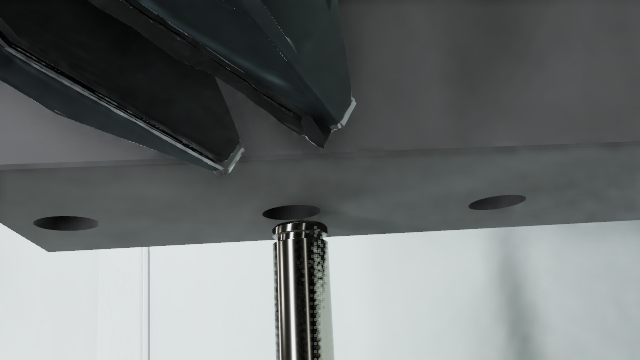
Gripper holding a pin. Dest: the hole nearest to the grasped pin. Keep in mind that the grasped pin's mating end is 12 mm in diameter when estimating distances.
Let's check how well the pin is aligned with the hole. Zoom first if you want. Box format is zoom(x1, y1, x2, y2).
zoom(160, 130, 390, 360)
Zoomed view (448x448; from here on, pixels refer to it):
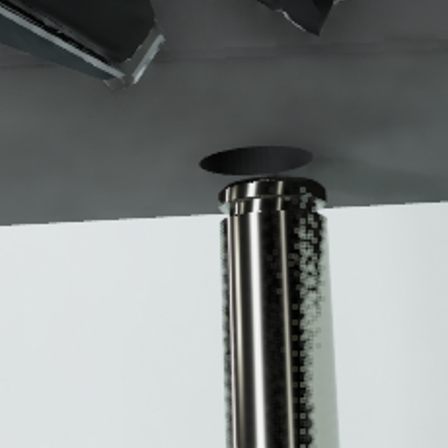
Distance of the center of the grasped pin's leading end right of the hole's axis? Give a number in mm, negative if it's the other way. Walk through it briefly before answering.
Leading end at (272, 187), hole at (256, 161)
Gap along the axis ≈ 2.8 mm
Pushed straight in, it lands at (270, 163)
Its miss has a component of 13.5 px right
Scale that way ≈ 8.95 px/mm
Offset = 13.5 / 8.95 = 1.5 mm
Final answer: 1.5
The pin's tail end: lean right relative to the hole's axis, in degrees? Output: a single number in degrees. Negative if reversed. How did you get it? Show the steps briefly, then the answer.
Leading end at (272, 187)
20 mm back along its center line: (279, 370)
If it were straight, that would be at (285, 370)
The difference has a component of 5.2 px left
At about 9.37 px/mm, that's 5.2 / 9.37 = 0.6 mm
Its tail end leans asin(0.6 / 20) = 2° that way, so its leading end points right
Final answer: -2
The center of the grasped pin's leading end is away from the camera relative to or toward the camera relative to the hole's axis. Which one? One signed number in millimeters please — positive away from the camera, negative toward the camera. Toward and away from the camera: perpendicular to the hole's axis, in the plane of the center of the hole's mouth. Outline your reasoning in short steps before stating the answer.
Leading end at (272, 187), hole at (256, 161)
Gap along the axis ≈ 2.8 mm
Pushed straight in, it lands at (270, 163)
Its miss has a component of 3.6 px away from the camera
Scale that way ≈ 2.19 px/mm
Offset = 3.6 / 2.19 = 1.6 mm
Final answer: 1.6
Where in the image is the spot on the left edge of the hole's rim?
(199, 165)
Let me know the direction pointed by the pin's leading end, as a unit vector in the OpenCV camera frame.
[-0.05, -0.95, 0.30]
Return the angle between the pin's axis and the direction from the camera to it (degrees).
77°
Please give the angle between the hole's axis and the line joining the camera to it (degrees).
76°
